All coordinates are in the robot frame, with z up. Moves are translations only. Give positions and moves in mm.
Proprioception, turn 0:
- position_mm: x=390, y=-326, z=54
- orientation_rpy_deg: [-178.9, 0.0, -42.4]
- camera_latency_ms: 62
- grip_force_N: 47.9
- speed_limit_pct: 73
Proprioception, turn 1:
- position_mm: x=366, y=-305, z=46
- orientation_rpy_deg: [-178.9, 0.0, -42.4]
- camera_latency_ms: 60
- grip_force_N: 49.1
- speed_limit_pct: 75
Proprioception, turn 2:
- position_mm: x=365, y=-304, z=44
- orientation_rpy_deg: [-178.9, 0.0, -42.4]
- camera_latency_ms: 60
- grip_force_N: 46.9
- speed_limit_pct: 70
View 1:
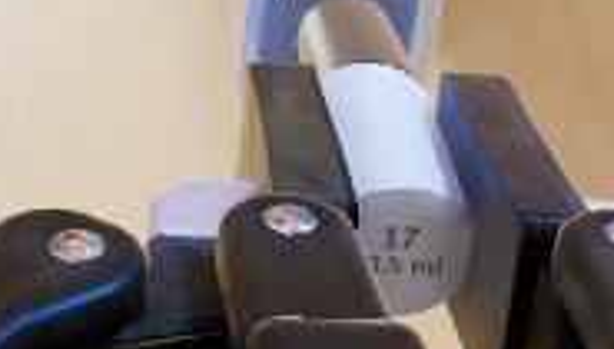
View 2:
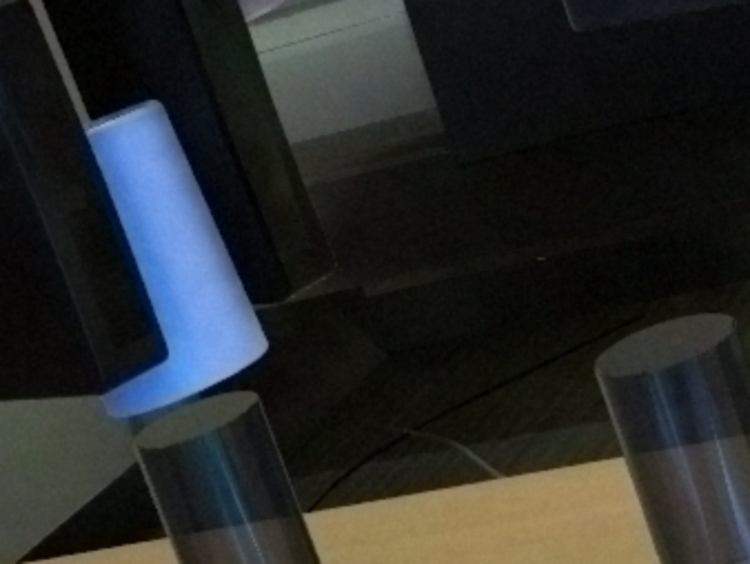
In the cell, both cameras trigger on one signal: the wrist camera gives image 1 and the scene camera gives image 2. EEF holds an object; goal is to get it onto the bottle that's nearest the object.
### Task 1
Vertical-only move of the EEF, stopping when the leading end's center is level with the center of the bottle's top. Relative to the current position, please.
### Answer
x=0, y=0, z=-3

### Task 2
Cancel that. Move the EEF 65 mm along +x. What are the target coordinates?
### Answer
x=430, y=-304, z=44

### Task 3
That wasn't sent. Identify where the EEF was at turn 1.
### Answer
x=366, y=-305, z=46
